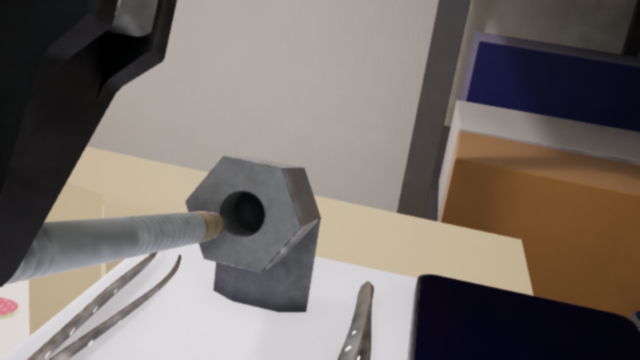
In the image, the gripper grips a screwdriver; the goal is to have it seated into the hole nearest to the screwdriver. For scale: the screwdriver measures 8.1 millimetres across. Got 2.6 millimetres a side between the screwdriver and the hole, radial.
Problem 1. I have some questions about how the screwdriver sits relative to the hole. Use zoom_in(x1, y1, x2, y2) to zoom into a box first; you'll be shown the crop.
zoom_in(130, 150, 300, 320)
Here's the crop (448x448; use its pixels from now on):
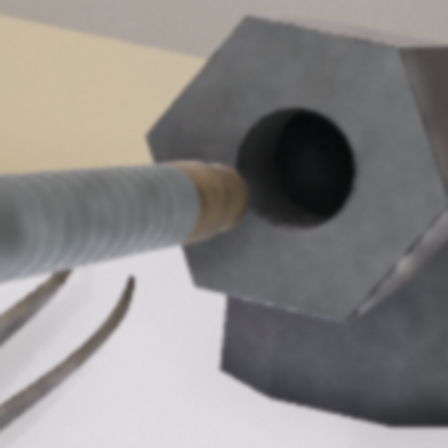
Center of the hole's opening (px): (295, 169)
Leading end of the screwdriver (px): (219, 197)
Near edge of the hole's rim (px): (353, 153)
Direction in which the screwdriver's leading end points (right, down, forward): [0.15, 0.03, 0.99]

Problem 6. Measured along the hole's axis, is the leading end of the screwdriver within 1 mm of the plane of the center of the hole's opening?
No
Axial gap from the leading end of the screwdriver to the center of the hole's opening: 4.8 mm
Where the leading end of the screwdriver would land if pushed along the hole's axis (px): (234, 193)
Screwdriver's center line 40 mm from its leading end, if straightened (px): (62, 241)

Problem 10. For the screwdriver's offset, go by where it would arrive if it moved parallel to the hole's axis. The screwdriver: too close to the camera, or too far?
Too far

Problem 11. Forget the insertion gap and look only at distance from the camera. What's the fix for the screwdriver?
Move it toward the camera.

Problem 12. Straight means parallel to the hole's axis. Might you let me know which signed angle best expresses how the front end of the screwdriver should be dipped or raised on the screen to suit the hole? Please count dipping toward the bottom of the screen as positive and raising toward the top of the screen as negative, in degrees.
-2°

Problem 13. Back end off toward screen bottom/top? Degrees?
Toward screen top, 2°

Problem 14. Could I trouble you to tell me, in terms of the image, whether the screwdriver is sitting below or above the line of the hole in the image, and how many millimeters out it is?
Below, 0.8 mm

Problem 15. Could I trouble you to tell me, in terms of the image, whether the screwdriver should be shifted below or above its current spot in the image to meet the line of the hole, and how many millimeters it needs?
Above, 0.8 mm

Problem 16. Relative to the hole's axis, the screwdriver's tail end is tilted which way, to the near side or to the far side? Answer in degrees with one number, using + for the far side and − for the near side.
-1

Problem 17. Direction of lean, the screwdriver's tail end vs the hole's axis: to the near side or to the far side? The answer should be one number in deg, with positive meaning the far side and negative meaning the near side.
-1
